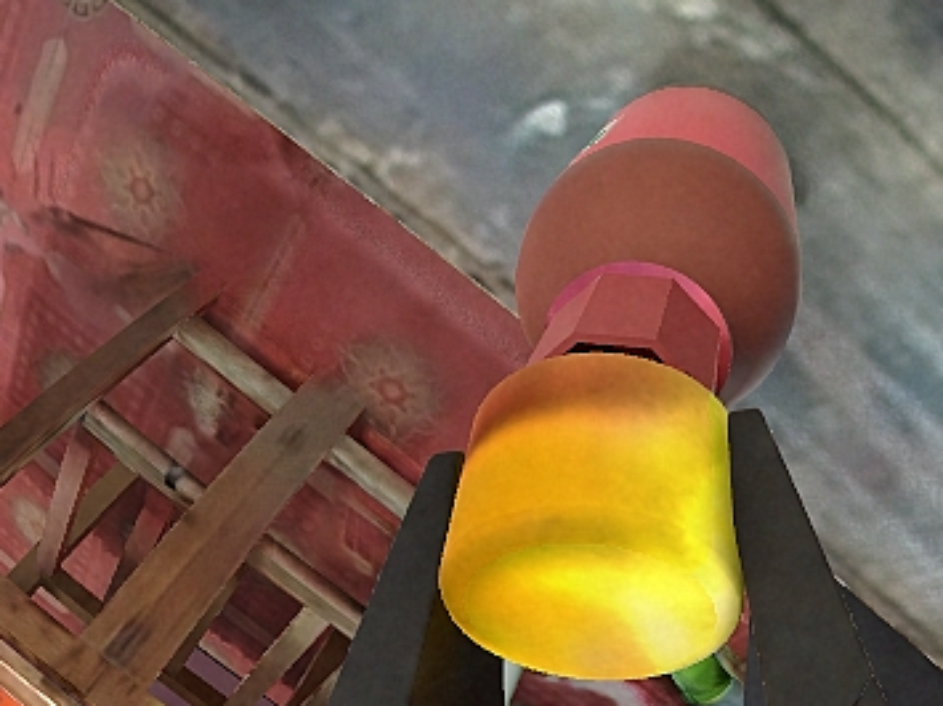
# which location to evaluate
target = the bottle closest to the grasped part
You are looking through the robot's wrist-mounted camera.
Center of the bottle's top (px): x=612, y=423
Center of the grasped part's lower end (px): x=606, y=441
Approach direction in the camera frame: [0.20, -0.51, 0.84]
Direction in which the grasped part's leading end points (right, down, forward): [0.10, -0.73, 0.68]
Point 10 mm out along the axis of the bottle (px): x=599, y=461
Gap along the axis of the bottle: 9.0 mm
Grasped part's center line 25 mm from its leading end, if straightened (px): x=565, y=562
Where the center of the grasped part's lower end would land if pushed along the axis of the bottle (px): x=617, y=407
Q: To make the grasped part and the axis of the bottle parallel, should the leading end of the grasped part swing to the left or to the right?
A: Right
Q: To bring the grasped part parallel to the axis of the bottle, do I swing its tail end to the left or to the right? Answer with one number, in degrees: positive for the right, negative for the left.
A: -9
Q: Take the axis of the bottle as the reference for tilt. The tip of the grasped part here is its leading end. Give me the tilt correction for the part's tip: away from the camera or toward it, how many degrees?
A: Away from the camera, 14°
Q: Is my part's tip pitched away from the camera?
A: No.
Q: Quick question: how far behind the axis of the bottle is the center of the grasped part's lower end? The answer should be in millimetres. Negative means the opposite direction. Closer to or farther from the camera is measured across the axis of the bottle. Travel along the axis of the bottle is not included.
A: -2.6
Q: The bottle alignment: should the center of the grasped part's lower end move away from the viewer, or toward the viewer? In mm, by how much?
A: Away, 2.6 mm
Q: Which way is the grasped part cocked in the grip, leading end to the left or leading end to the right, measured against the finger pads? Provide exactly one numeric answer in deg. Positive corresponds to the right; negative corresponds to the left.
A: 0
